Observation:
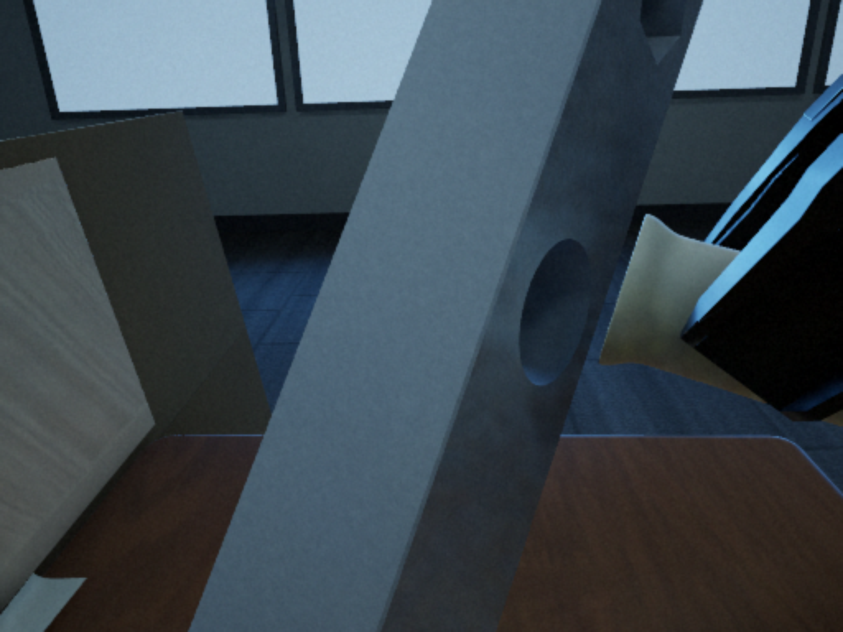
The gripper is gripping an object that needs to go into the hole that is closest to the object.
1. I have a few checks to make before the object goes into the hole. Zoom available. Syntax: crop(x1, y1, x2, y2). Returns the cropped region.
crop(410, 60, 780, 430)
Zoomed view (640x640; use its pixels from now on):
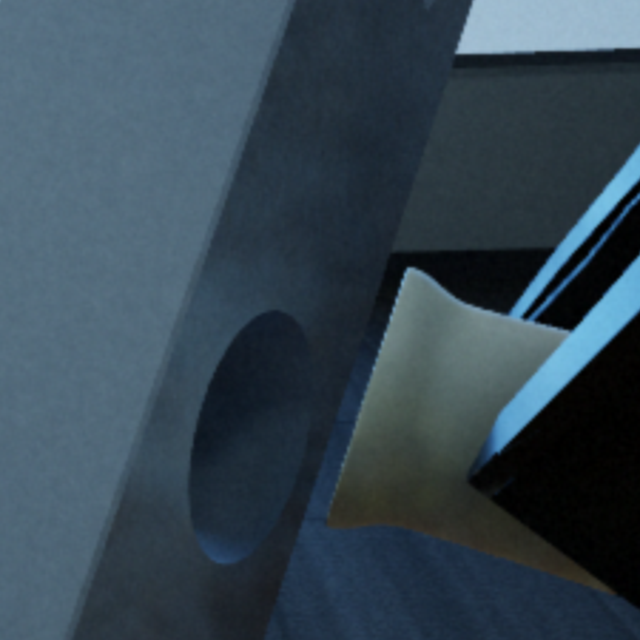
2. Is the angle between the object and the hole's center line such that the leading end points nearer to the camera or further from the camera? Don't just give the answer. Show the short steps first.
If it were straight, the object would be seen about 70° from end-on
It's seen about 89° from end-on
Its rear end leans 89 - 70 = 19° further from the camera, so its leading end points nearer to the camera
Answer: Nearer
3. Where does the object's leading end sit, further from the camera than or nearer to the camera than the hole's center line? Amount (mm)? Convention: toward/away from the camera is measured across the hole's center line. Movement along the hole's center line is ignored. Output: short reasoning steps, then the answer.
Leading end at [365, 398], hole at [255, 439]
Gap along the axis ≈ 13.0 mm
Pushed straight in, it lands at [260, 378]
Its miss has a component of 9.1 px nearer to the camera
Scale that way ≈ 3.61 px/mm
Offset = 9.1 / 3.61 = 2.5 mm
Answer: 2.5 mm nearer
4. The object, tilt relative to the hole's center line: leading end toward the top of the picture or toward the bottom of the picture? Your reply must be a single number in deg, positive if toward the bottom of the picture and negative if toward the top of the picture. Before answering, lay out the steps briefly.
Leading end at [365, 398]
10 mm back along its center line: [458, 424]
If it were straight, that would be at [457, 415]
The difference has a component of 7.7 px toward the bottom of the picture
At about 9.38 px/mm, that's 7.7 / 9.38 = 0.8 mm
Its rear end leans asin(0.8 / 10) = 5° that way, so its leading end points toward the top of the picture
Answer: -5
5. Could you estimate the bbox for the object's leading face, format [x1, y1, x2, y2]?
[324, 266, 408, 525]
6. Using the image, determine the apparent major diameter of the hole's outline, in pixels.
259
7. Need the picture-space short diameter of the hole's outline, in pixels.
111
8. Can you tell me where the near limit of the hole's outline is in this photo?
[195, 429]
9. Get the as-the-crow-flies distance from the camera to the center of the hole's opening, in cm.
13.4 cm
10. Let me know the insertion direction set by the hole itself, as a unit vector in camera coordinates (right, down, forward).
[-0.78, -0.21, 0.60]
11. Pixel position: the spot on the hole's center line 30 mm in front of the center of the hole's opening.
[516, 498]
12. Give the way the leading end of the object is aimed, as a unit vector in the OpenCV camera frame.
[-0.91, -0.30, 0.29]
